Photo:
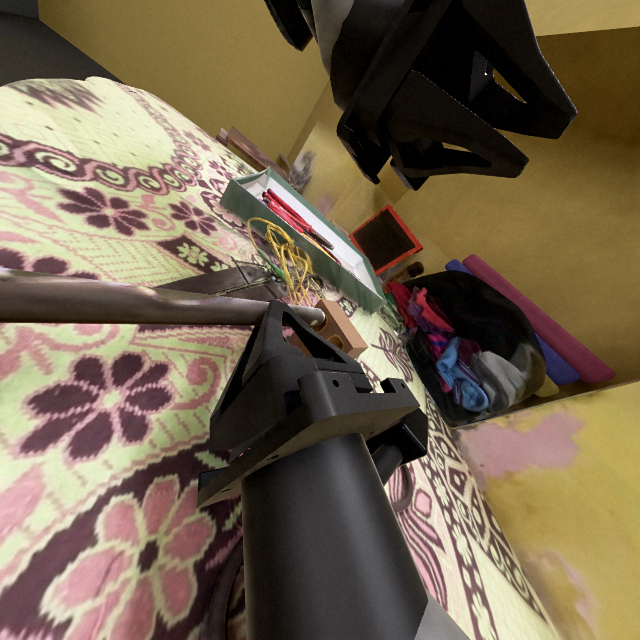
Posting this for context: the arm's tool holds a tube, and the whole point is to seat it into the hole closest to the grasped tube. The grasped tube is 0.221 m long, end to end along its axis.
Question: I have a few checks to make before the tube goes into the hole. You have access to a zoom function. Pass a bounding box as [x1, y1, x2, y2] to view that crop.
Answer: [260, 270, 360, 370]
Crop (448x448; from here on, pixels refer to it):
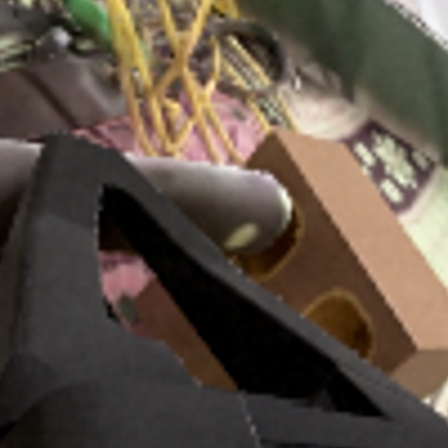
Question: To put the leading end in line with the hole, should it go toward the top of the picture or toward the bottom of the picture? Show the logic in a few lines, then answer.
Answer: Leading end at x=261, y=214, hole at x=264, y=232
Gap along the axis ≈ 2.1 mm
Pushed straight in, it lands at x=267, y=215
Its miss has a component of 17.6 px toward the top of the picture
Scale that way ≈ 4.3 px/mm
Offset = 17.6 / 4.3 = 4.1 mm
Answer: down
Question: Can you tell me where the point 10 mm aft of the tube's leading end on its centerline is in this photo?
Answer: x=233, y=212
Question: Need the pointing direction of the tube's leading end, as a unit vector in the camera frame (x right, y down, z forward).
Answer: [0.61, 0.03, 0.79]
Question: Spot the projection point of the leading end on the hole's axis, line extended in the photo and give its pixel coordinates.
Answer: x=258, y=232
